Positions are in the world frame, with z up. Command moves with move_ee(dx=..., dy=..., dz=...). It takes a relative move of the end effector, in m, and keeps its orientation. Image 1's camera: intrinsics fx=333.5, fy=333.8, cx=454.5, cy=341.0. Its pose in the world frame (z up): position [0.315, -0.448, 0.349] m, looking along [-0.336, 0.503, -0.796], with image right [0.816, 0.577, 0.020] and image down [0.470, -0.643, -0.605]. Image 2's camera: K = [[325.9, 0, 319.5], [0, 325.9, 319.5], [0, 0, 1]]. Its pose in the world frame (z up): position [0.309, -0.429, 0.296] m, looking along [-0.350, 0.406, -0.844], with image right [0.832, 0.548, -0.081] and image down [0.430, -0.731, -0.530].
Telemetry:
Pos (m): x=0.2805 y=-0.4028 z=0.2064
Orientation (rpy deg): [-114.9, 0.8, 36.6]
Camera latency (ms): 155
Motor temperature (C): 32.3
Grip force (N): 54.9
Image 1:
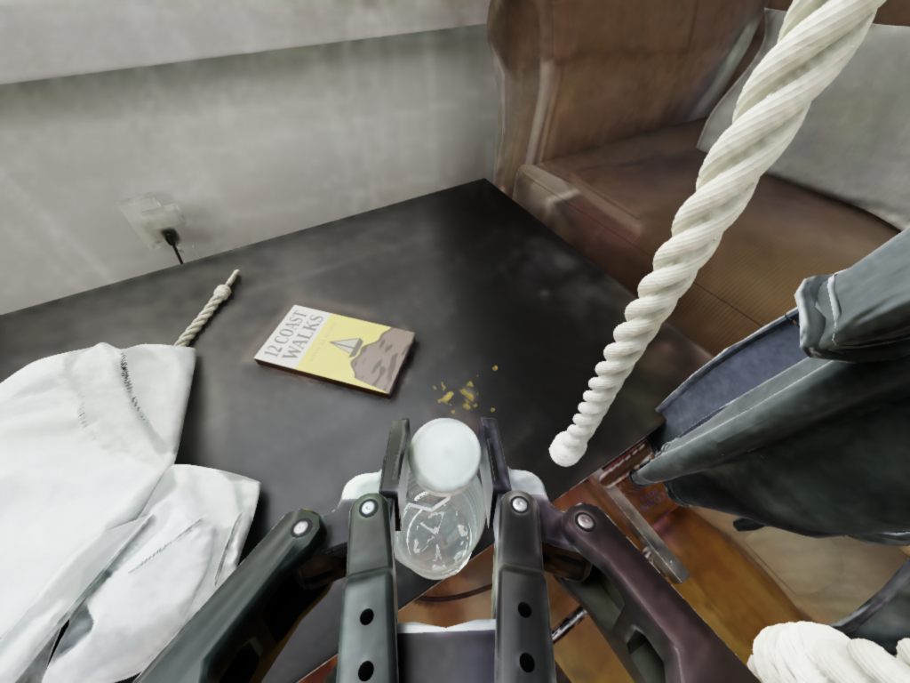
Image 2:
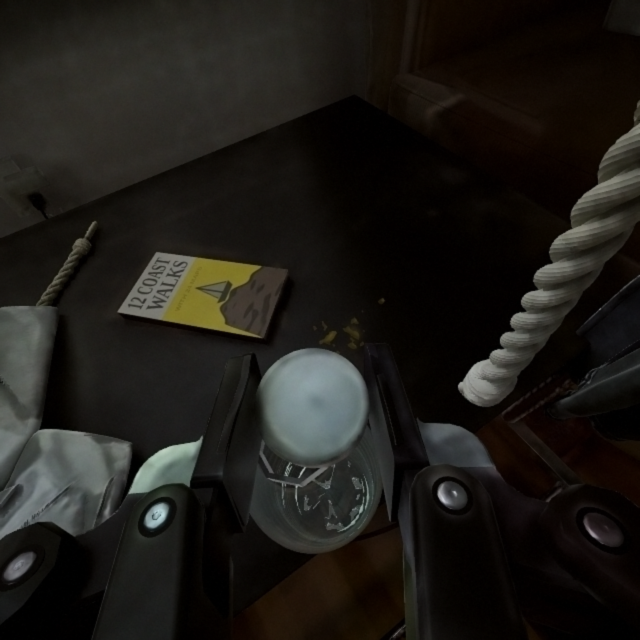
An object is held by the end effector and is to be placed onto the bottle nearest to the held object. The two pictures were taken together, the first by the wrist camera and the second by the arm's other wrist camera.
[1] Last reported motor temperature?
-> 32.3 C
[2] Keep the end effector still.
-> move_ee(dx=0.0000, dy=0.0000, dz=0.0000)
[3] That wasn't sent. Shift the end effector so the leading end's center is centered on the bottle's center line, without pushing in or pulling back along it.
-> move_ee(dx=-0.0030, dy=-0.0090, dz=0.0000)
